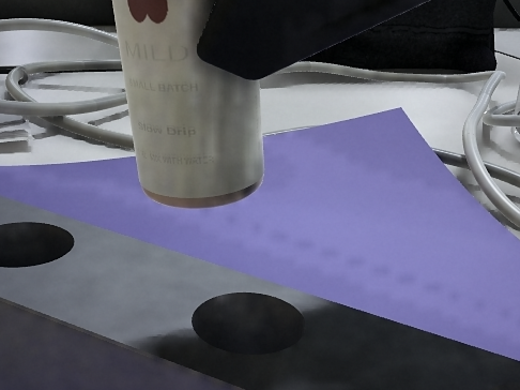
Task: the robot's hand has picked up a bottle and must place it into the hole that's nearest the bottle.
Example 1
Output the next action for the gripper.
Swing the bottle's upper end 7° right, pivoting on its bottom. Move the bottle 11 mm right and 3 mm farther from the camera. Then push it straight in.
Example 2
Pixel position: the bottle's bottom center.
(203, 186)
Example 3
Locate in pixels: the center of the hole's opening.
(249, 321)
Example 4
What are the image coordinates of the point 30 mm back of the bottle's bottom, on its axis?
(187, 27)
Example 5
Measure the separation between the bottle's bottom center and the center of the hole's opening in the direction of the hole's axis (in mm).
32 mm
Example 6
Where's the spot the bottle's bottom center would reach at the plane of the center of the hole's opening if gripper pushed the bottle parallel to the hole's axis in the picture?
(198, 326)
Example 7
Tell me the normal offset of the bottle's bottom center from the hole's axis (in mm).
11 mm
